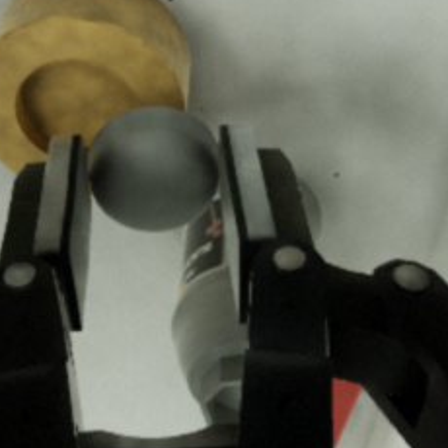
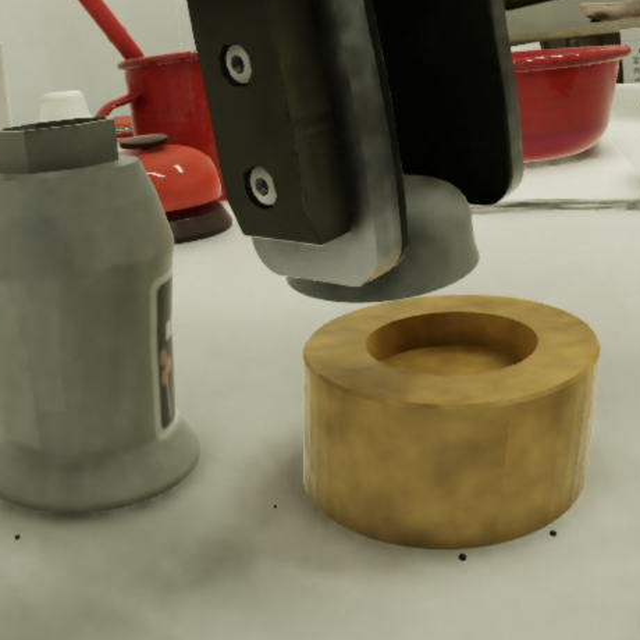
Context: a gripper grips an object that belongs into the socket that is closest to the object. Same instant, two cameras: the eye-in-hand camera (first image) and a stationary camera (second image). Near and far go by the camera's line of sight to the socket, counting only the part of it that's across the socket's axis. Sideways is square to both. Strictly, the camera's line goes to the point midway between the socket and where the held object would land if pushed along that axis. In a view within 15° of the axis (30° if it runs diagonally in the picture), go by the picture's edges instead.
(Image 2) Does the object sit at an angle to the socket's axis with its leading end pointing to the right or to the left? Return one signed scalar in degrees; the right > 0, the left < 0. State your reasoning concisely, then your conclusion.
Leading end at (382, 263)
10 mm back along its center line: (375, 198)
If it were straight, that would be at (379, 196)
The difference has a component of 3.5 px to the left
At about 6.64 px/mm, that's 3.5 / 6.64 = 0.5 mm
Its tail end leans asin(0.5 / 10) = 3° that way, so its leading end points to the right
So: +3
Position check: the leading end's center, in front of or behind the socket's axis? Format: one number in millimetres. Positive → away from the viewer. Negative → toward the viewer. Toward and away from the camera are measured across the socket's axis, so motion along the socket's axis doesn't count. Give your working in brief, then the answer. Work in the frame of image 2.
Image 2: leading end at (382, 263), socket at (451, 340)
Image 1: leading end at (153, 161), socket at (77, 113)
Let g be the gap along the axis, d the offset away from image 2's camera, and s the offset to the right in image 2
s ≈ -11.5 mm
In image 2 it looks 11.5 mm out along the axis: 0.94 g + 0.35 d + 0.01 s = 11.5
In image 1 it looks 19.3 mm across the axis (right is positive): -0.62 d - 0.79 s = 19.3
Solving: g = 18.5 mm, d = -16.5 mm
So: -16.5
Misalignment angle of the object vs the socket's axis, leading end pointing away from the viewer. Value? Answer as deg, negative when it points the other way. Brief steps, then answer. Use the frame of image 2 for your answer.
Leading end at (382, 263)
10 mm back along its center line: (375, 198)
If it were straight, that would be at (379, 196)
The difference has a component of 1.1 px toward the viewer
At about 1.31 px/mm, that's 1.1 / 1.31 = 0.8 mm
Its tail end leans asin(0.8 / 10) = 5° that way, so its leading end points away from the viewer
So: +5
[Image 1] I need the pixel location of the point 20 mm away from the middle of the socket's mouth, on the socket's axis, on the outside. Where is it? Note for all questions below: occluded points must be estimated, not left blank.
(64, 163)
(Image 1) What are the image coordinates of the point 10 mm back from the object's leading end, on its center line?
(155, 190)
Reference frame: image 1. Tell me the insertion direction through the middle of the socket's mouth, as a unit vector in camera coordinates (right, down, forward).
[0.07, -0.55, 0.83]
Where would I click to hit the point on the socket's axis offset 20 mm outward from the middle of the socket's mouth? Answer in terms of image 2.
(452, 226)
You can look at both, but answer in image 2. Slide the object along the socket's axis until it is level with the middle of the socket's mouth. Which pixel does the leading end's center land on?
(382, 379)
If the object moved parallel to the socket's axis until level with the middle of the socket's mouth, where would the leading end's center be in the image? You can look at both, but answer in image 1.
(159, 114)
